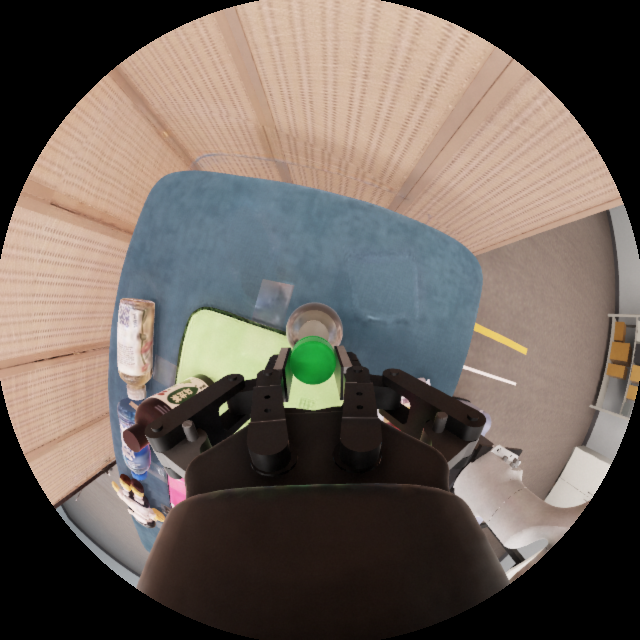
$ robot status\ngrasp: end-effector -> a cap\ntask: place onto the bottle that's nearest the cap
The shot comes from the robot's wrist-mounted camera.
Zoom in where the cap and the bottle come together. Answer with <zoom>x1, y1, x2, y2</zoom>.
<zoom>270, 310, 370, 410</zoom>
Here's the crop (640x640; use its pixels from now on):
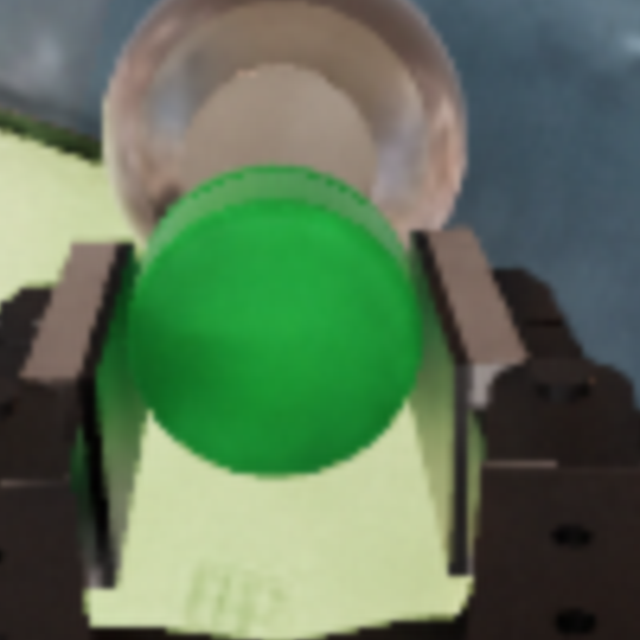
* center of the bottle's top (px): (278, 166)
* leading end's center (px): (274, 296)
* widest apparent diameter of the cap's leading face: 276 px
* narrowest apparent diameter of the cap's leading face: 261 px
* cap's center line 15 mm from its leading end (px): (275, 340)
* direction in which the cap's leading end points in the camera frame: [-0.03, -0.13, 0.99]
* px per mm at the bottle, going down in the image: 7.6

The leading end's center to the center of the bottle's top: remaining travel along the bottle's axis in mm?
Unclear when looking along the axis: roughly 23 to 43 mm. A look from the side would settle it.
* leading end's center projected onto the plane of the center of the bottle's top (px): (279, 252)
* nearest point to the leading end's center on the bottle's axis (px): (273, 194)

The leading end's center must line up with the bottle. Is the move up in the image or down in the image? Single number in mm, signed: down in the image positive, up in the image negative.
-11.5

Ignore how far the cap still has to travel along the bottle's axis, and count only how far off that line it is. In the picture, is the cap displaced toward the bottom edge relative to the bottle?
Yes

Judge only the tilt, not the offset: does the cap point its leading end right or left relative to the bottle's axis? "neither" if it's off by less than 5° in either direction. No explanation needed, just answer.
neither

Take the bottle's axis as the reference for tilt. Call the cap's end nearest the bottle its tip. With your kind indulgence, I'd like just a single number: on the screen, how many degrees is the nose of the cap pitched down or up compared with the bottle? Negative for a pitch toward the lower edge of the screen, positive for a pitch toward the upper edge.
+6°
